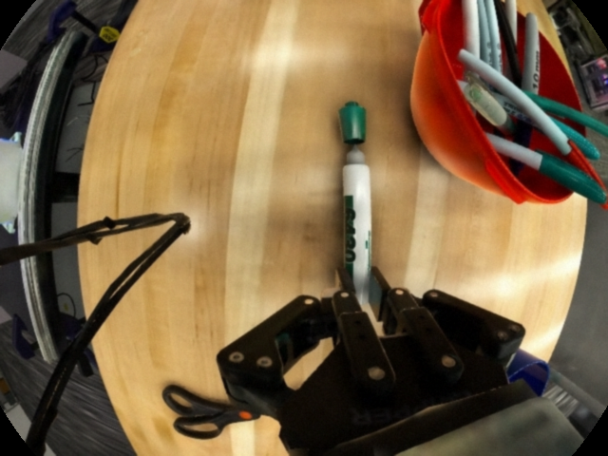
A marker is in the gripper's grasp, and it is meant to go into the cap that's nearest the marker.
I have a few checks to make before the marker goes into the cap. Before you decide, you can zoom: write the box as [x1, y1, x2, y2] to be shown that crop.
[300, 130, 400, 230]
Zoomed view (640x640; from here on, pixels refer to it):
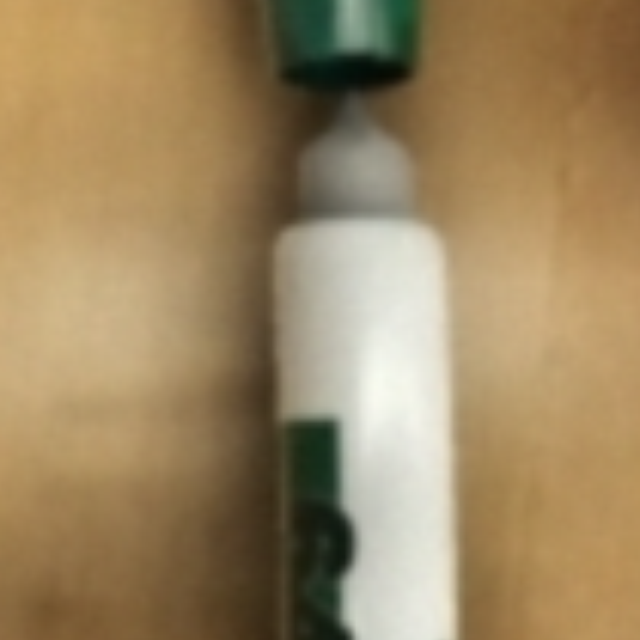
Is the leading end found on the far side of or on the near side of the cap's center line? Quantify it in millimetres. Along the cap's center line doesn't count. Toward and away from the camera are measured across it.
Hard to tell from this view: probably between 0.0 mm and 11.0 mm to the far side. A closer look or another angle would help.
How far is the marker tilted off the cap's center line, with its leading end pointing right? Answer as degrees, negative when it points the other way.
0
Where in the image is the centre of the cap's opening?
(346, 74)
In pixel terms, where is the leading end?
(351, 91)
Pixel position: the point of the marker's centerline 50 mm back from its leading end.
(368, 574)
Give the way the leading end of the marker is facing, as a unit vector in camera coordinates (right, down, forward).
[-0.02, -1.00, -0.07]
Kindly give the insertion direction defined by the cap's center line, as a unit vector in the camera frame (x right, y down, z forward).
[-0.02, -1.00, -0.09]
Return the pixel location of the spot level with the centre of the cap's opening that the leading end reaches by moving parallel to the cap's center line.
(351, 79)
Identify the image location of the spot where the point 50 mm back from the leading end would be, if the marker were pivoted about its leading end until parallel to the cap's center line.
(367, 573)
